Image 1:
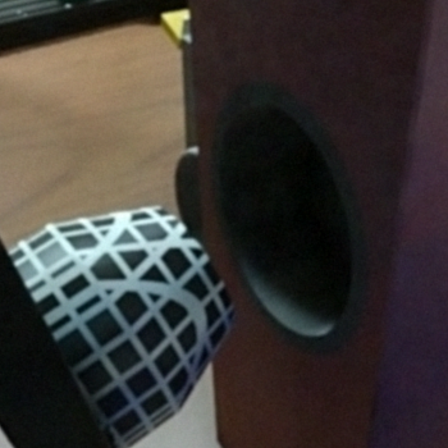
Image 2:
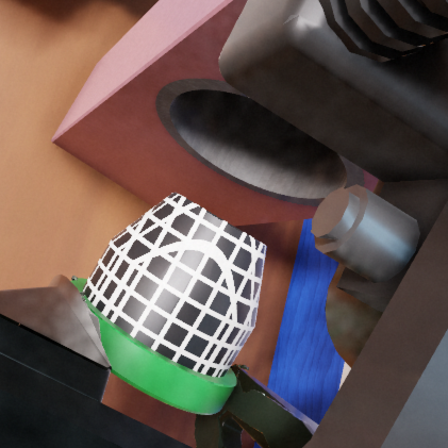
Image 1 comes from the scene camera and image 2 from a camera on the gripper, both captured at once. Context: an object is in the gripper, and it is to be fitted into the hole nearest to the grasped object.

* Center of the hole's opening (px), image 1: (276, 224)
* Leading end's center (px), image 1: (194, 265)
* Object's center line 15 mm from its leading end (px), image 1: (124, 313)
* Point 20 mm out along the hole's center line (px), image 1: (181, 255)
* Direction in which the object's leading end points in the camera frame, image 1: [0.80, -0.56, 0.22]
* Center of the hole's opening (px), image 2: (254, 148)
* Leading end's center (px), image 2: (220, 218)
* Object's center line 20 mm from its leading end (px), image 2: (176, 291)
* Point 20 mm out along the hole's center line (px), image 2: (217, 221)
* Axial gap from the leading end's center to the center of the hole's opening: 18 mm
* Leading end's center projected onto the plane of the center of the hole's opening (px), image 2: (253, 152)
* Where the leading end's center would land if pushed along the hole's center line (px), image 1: (280, 237)

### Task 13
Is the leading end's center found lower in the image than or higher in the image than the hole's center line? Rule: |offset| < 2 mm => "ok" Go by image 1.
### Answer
Lower

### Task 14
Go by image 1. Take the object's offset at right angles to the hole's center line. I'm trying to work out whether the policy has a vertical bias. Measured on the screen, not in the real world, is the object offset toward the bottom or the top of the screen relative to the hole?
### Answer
Bottom

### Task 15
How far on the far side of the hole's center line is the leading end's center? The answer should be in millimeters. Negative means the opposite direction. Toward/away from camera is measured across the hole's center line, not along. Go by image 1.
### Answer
0

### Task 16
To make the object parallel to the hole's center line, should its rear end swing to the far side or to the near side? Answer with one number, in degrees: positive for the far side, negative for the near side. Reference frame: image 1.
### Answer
-7.7

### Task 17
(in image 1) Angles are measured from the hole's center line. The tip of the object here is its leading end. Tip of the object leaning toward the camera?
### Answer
Yes

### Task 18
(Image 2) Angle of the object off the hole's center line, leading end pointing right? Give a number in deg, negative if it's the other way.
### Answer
+4.2
